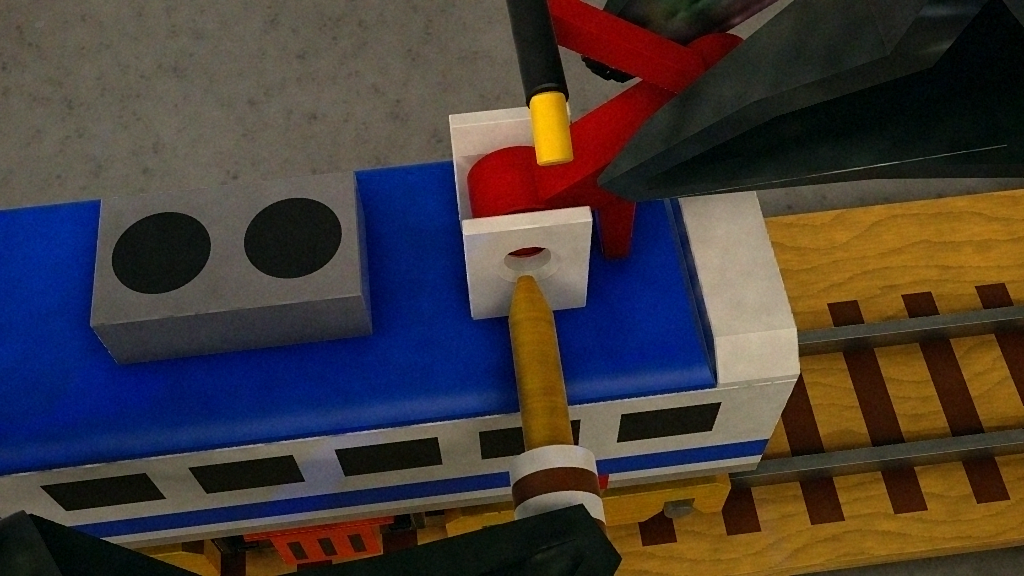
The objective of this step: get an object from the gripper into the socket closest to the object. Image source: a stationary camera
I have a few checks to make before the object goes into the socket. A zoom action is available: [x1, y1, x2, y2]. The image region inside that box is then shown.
[390, 200, 630, 440]
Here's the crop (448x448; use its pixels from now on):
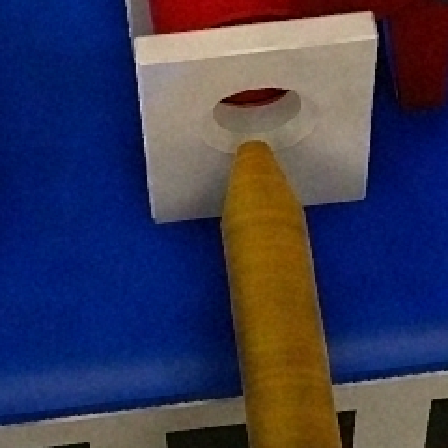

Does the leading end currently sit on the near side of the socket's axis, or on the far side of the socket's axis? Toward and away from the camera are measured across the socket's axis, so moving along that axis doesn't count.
far side

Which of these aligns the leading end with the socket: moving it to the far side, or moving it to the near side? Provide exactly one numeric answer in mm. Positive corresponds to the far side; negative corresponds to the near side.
-3

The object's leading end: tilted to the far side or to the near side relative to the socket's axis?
far side

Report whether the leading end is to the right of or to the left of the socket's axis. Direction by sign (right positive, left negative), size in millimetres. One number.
-1

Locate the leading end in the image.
(252, 149)

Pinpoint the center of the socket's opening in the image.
(258, 120)

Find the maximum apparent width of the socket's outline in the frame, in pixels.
104

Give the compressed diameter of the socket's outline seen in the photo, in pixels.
55

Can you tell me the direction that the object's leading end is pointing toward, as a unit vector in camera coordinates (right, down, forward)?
[-0.11, -0.83, 0.54]

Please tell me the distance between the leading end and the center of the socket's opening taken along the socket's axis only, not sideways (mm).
1

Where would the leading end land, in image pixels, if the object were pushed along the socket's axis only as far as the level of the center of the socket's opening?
(250, 136)
